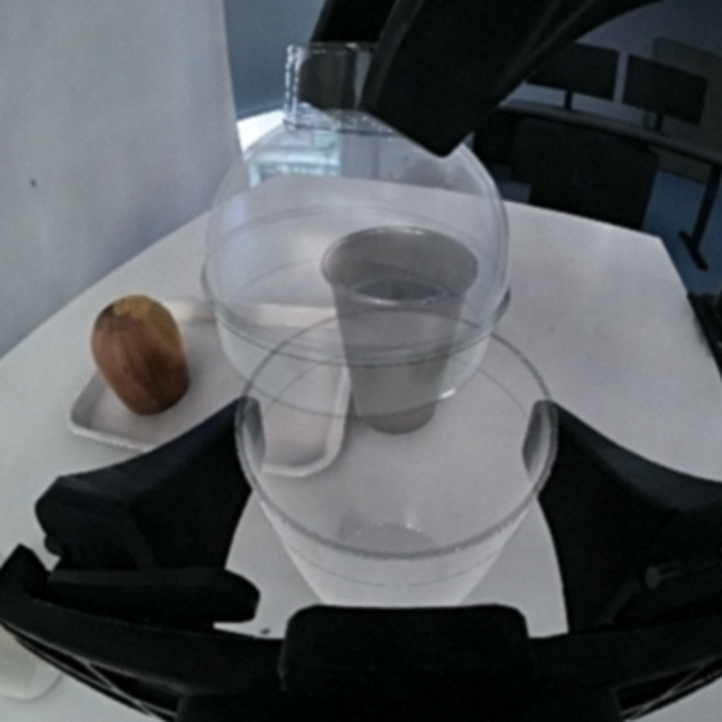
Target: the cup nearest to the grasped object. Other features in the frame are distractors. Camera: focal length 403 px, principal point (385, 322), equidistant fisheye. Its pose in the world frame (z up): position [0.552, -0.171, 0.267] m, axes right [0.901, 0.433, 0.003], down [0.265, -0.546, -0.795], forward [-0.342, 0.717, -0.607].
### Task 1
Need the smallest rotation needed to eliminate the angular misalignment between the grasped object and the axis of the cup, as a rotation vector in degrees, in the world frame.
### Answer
[5, -3, 0]
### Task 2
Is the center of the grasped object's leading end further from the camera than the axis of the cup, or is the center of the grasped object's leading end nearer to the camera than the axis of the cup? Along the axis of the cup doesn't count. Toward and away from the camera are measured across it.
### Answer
further
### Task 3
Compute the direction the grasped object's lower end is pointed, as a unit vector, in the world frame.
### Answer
[-0.06, -0.08, -0.99]
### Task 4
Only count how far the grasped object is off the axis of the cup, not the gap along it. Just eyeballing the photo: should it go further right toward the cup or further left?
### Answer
It should go further right.
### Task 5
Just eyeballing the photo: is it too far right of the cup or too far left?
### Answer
It's too far left.
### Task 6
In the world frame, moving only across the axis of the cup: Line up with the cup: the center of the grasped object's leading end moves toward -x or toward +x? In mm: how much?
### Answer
23.8 mm +x
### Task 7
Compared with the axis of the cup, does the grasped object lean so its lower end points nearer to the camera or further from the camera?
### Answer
nearer
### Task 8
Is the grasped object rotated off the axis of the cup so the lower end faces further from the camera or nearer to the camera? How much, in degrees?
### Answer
2° nearer
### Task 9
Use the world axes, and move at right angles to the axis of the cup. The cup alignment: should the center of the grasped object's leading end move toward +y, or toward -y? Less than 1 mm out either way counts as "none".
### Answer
-y
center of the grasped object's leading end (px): (353, 317)
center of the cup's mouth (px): (397, 402)
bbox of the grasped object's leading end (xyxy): [219, 258, 485, 419]
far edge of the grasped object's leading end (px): (356, 259)
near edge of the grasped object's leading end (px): (350, 418)
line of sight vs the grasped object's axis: 56°
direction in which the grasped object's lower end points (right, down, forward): [-0.09, 0.82, 0.57]
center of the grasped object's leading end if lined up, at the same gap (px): (398, 385)
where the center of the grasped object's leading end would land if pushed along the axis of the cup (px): (354, 334)
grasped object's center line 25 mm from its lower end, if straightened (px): (350, 243)
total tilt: 6°
